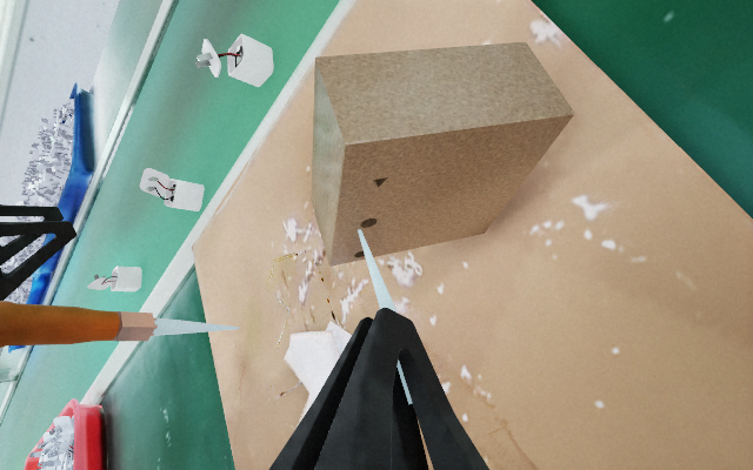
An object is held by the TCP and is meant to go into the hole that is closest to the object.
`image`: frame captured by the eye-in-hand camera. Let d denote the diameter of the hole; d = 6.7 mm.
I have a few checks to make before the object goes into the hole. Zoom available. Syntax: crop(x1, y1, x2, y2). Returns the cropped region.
crop(300, 180, 430, 310)
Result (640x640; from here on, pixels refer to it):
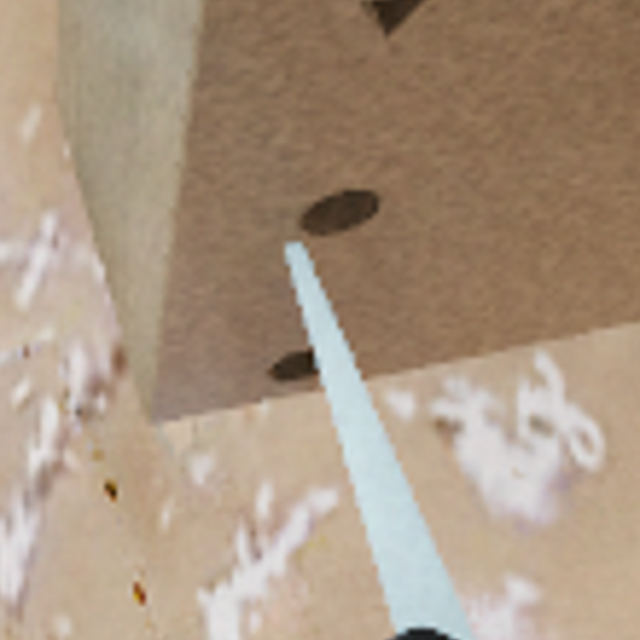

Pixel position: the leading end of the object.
(293, 247)

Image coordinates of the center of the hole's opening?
(340, 213)

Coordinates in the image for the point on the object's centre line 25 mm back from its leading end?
(398, 538)

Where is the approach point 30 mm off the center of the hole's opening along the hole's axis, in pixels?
(459, 558)

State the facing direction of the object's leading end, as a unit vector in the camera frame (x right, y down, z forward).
[-0.33, -0.88, 0.35]

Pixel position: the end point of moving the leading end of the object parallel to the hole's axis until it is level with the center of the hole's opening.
(289, 235)

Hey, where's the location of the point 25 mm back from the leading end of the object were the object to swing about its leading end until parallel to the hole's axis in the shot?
(387, 532)

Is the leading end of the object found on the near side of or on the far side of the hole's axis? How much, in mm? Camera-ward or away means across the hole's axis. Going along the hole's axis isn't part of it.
Far side, 1.0 mm

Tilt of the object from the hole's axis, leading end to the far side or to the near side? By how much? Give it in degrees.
Near side, 5°

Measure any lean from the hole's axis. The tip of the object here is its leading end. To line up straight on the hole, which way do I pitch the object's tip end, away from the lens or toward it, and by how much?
Away from the lens, 5°
